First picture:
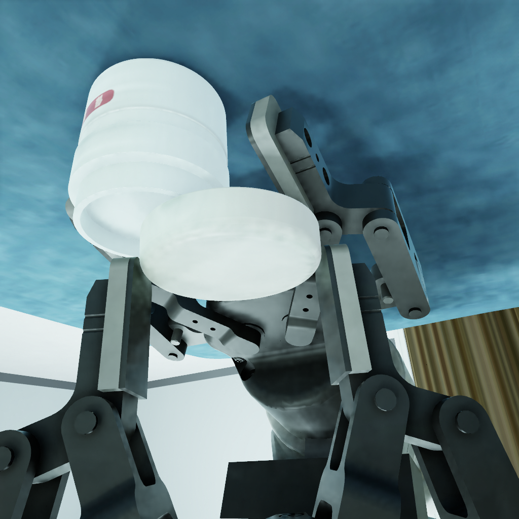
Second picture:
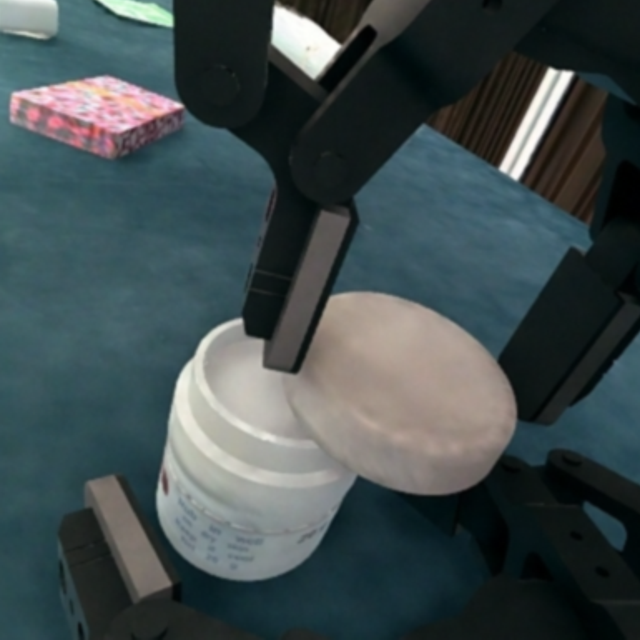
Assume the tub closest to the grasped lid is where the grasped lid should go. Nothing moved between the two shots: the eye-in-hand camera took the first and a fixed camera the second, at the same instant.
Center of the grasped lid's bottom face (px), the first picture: [231, 237]
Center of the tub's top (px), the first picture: [150, 229]
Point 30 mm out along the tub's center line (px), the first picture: [142, 323]
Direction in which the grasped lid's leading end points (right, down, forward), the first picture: [-0.06, -0.90, 0.42]
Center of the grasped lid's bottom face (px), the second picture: [392, 395]
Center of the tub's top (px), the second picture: [290, 373]
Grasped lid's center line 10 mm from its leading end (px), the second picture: [408, 365]
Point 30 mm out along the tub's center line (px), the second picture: [328, 266]
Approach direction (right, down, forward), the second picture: [-0.33, 0.80, 0.50]
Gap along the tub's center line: 1.8 mm
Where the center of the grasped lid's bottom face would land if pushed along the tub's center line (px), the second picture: [390, 401]
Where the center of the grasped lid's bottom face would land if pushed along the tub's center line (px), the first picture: [231, 232]
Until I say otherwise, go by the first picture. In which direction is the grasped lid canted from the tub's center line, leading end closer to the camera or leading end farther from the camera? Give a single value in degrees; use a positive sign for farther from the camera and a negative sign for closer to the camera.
-0.8
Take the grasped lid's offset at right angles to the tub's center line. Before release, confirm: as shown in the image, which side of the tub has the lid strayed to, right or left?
Right
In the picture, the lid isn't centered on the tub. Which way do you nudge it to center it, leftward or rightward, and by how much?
Leftward, 25.0 mm
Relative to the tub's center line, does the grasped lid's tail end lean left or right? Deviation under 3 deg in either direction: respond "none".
none
